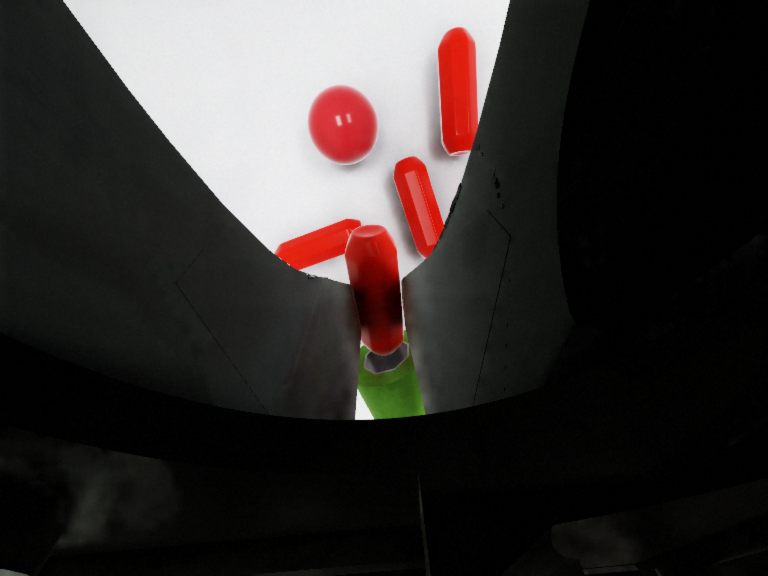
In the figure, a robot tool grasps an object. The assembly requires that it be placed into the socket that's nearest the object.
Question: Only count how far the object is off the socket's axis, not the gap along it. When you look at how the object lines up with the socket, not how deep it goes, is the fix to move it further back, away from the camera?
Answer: No
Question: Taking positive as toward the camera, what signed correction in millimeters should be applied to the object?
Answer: +3.5 mm
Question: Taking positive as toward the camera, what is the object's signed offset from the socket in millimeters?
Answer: -3.5 mm
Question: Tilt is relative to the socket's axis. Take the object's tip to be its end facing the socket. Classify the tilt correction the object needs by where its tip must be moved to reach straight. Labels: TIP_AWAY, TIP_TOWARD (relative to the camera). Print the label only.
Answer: TIP_TOWARD
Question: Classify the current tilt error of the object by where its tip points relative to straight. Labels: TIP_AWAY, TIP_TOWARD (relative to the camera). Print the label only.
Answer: TIP_AWAY
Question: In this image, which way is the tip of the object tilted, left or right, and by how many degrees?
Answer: Left, 12 degrees
